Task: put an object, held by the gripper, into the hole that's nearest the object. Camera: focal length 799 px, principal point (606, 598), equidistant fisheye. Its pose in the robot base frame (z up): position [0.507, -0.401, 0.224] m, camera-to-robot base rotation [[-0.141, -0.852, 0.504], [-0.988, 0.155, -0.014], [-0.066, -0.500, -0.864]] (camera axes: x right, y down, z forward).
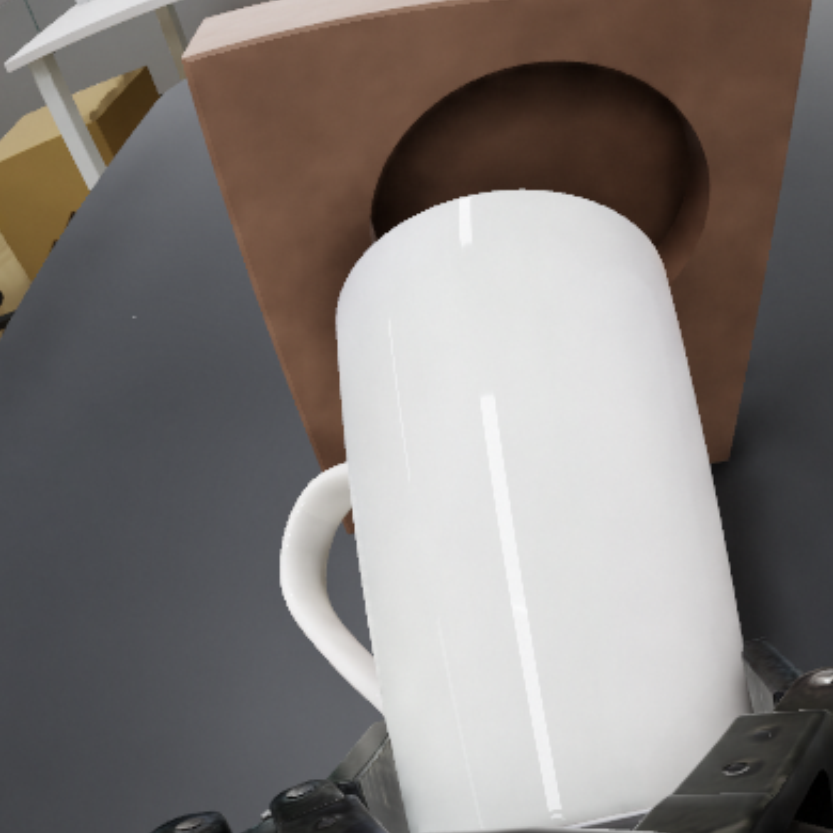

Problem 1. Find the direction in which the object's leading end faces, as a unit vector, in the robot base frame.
[0.98, 0.03, 0.18]
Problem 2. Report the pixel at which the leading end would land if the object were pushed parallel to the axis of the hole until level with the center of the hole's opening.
(498, 295)
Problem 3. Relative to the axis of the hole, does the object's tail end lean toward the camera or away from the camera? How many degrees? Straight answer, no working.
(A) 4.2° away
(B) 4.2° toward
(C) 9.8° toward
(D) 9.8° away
D
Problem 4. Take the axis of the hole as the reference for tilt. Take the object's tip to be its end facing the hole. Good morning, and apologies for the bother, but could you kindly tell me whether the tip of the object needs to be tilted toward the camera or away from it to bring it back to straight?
Away
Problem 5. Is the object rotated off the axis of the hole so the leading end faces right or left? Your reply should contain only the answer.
right
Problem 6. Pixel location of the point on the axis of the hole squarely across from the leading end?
(552, 237)
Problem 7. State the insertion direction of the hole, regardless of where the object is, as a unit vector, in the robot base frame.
[0.99, 0.11, 0.00]
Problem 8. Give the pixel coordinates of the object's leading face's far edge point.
(538, 400)
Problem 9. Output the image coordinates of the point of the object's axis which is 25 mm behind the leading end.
(515, 390)
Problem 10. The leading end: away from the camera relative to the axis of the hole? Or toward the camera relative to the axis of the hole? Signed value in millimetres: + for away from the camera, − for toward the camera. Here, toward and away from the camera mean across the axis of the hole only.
18.2
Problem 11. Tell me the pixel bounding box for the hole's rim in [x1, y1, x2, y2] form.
[370, 62, 709, 350]
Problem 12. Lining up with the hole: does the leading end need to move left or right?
right
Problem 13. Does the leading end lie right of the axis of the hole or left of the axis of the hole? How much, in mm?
17.3 mm left
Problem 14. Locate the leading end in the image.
(503, 313)
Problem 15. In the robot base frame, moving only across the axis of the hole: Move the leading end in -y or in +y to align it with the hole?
-y
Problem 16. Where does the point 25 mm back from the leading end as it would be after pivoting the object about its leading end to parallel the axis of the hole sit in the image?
(520, 376)
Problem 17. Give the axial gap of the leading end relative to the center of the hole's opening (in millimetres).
8.4
